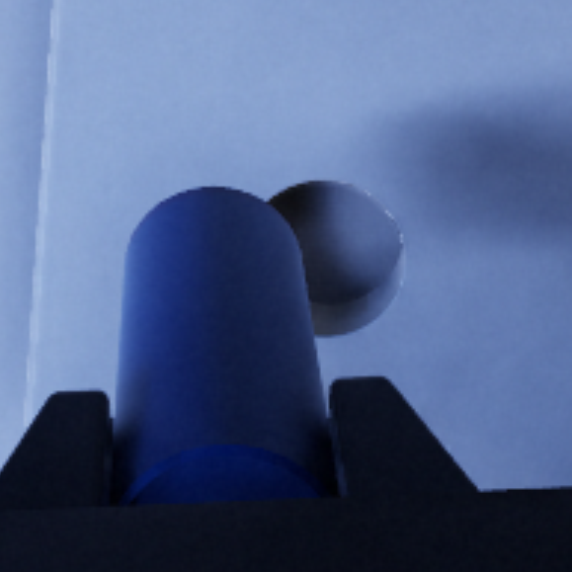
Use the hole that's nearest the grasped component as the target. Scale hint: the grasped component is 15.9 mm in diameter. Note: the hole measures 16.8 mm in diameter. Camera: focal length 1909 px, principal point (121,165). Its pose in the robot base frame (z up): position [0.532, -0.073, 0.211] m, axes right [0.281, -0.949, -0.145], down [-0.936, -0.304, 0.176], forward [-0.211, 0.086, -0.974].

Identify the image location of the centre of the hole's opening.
(323,259)

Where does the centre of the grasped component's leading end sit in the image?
(212,267)

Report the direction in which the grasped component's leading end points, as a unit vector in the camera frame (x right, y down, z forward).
[0.03, -0.33, 0.94]

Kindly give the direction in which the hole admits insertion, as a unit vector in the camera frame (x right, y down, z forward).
[0.15, -0.18, 0.97]

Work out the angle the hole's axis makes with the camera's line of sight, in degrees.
13.2

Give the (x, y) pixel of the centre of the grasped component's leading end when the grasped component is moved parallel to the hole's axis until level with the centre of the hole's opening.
(242,199)

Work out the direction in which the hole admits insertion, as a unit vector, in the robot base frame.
[0.00, 0.00, -1.00]

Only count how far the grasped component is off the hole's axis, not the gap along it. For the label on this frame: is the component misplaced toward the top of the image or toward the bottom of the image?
Top

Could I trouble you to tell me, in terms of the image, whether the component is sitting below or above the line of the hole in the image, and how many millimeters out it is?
Above, 6.2 mm

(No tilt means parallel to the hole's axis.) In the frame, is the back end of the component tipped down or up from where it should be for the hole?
down

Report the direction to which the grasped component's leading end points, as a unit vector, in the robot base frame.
[0.12, 0.16, -0.98]

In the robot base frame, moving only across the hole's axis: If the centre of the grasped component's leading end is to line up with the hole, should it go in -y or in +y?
-y

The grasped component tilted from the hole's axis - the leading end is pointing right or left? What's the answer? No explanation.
Left

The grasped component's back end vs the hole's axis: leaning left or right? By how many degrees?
6.7° right

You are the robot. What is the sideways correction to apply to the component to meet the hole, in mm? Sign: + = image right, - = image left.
+8.6 mm

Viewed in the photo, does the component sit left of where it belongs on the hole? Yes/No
Yes

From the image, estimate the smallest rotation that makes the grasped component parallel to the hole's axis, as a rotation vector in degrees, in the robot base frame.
[-9, 7, 0]
